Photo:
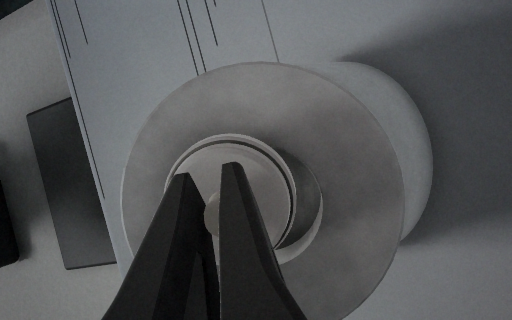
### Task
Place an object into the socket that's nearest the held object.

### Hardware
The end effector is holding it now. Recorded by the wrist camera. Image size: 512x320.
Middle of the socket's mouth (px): (259, 206)
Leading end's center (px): (231, 196)
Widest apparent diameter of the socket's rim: 125 px
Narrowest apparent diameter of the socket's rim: 122 px
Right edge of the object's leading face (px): (296, 197)
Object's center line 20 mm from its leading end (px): (220, 222)
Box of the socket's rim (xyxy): [197, 144, 322, 267]
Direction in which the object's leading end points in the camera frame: [0.07, -0.19, 0.98]
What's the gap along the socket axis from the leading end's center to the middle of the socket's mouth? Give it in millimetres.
Unclear when looking along the axis: roughly 0 to 14 mm. A look from the side would help.
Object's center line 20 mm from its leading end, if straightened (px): (219, 216)
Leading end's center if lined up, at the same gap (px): (257, 213)
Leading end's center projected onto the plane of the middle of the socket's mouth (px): (235, 191)
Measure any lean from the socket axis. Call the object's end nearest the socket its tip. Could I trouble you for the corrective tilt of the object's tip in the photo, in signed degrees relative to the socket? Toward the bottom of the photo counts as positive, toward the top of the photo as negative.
+4°
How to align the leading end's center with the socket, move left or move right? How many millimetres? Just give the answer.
Right, 6.0 mm
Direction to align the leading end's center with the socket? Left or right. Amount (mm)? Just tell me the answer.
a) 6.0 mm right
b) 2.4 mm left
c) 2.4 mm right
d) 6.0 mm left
a
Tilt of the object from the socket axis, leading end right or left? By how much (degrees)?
0 degrees
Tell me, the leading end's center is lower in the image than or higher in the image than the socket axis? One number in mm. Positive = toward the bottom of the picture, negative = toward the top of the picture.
-3.7
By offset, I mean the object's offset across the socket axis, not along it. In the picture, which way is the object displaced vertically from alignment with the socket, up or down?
Up
